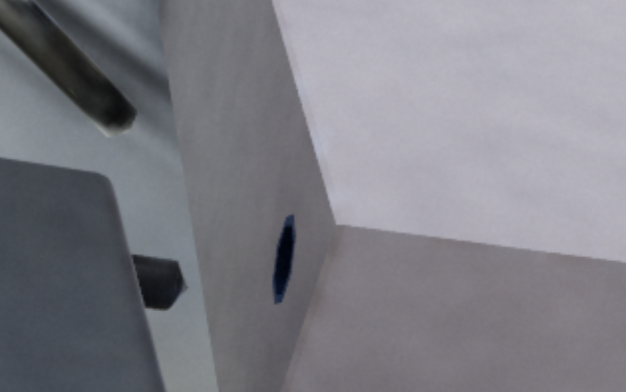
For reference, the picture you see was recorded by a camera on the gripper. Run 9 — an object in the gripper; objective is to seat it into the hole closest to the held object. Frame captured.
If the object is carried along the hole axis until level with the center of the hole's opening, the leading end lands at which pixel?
(256, 296)
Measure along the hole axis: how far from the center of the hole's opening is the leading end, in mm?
6 mm
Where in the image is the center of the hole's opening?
(283, 259)
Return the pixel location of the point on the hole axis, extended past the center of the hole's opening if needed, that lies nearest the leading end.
(212, 250)
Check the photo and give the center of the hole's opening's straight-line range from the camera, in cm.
13.1 cm
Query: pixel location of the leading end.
(188, 287)
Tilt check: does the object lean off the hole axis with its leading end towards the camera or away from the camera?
away
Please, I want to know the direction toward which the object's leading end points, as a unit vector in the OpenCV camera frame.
[0.95, 0.16, 0.27]
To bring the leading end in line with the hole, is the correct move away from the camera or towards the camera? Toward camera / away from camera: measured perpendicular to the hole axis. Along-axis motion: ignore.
towards
